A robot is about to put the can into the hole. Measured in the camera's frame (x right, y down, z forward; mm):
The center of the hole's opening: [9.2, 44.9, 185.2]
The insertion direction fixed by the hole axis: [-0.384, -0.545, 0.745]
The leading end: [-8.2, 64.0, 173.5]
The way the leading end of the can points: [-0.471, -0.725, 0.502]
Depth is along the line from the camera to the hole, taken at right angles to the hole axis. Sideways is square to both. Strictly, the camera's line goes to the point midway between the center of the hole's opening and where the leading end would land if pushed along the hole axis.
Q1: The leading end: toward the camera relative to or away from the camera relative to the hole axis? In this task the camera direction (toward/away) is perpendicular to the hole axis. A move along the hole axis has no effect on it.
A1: away
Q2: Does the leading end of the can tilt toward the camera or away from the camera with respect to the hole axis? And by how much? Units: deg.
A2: 18 degrees toward
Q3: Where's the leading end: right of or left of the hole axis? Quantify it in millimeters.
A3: 25.4 mm left
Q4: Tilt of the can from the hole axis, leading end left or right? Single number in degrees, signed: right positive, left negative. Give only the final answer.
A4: -2
